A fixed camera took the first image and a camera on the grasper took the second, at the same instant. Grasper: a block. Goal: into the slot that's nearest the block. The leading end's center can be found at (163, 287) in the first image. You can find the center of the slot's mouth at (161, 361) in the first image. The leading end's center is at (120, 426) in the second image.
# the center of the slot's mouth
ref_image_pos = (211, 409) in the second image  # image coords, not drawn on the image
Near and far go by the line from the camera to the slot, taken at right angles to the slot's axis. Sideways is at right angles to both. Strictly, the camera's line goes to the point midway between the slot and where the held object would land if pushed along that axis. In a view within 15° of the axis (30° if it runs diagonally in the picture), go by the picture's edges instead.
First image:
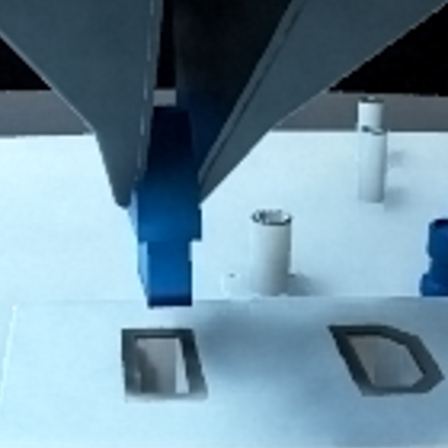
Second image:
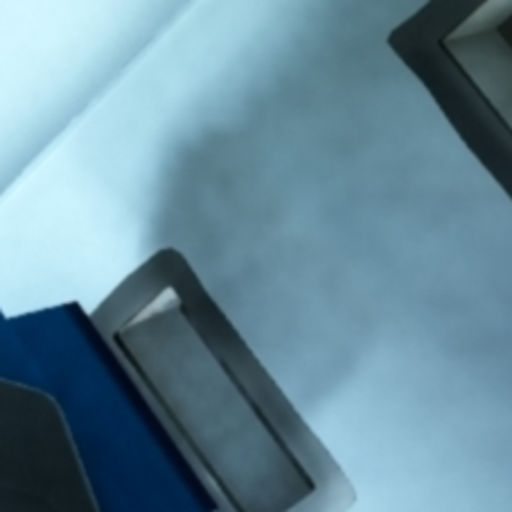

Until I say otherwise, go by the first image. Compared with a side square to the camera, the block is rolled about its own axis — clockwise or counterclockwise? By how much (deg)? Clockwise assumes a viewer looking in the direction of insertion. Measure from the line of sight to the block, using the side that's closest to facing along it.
counterclockwise, 6°
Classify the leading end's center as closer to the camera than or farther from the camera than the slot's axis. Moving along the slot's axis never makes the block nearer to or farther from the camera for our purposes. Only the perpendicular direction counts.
farther
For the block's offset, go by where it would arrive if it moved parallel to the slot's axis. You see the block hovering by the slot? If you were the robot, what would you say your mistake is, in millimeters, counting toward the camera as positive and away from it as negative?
-2 mm
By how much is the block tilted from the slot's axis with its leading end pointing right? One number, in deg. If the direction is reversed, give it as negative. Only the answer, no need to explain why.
2
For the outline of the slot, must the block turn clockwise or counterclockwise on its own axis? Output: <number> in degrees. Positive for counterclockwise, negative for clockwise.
-2
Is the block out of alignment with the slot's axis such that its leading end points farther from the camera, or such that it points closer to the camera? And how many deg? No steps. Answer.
closer, 5°
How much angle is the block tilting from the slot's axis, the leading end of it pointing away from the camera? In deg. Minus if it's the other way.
-5
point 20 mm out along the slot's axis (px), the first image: (163, 237)
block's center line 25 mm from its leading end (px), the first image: (157, 120)
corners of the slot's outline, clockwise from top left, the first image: (135, 334), (179, 333), (190, 392), (139, 392)
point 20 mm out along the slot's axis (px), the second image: (68, 487)
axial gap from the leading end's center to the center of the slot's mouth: 11 mm
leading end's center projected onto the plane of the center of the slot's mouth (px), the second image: (197, 386)
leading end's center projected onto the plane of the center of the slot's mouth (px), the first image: (161, 355)
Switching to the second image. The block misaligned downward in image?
No
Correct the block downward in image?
Yes
